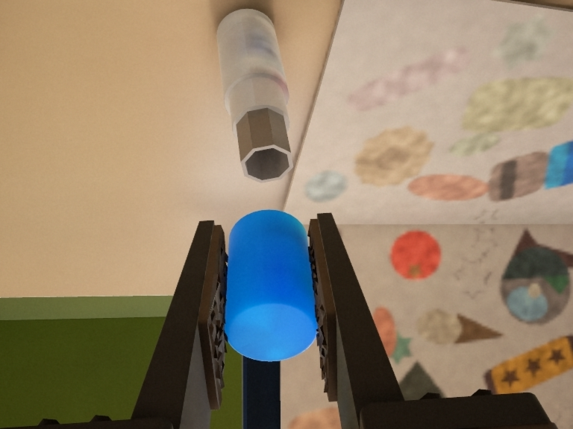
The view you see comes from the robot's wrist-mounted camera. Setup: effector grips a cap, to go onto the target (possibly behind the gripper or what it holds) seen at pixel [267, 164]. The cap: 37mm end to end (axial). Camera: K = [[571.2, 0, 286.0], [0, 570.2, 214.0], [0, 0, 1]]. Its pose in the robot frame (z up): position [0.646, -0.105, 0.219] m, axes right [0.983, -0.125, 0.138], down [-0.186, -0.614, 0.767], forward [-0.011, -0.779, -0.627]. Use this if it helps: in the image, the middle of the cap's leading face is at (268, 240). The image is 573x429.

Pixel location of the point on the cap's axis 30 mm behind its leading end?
(270, 312)
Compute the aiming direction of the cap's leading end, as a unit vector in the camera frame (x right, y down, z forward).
[-0.05, -0.60, 0.80]
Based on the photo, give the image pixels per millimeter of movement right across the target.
2.9
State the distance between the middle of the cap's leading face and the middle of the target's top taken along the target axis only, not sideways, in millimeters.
35 mm
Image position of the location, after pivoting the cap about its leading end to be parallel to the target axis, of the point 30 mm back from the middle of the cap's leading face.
(281, 327)
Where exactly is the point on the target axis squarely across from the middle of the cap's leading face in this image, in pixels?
(280, 244)
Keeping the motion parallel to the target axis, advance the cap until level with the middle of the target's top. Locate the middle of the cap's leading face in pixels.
(256, 160)
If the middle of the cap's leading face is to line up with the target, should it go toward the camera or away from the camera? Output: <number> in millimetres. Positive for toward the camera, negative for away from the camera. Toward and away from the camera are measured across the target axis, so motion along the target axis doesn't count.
-3
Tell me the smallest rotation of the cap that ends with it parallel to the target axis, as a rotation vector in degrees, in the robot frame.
[14, 3, 0]
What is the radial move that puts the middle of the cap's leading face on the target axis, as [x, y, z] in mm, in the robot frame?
[3.4, -3.2, 0.0]
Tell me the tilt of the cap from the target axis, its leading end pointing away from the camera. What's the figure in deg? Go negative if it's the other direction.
14.2
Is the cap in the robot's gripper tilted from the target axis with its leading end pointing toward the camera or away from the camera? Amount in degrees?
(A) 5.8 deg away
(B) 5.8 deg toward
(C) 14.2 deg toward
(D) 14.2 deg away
D
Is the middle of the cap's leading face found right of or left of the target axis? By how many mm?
left, 4 mm
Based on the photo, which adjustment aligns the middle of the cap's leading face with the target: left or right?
right
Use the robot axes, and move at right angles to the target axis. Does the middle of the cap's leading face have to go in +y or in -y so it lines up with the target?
-y
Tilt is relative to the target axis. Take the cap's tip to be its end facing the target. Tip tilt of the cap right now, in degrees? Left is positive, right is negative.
-3.8°
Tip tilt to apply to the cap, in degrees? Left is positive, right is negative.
+3.8°
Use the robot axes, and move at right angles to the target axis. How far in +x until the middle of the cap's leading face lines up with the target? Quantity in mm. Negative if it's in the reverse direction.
3
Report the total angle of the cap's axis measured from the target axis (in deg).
14.7 deg
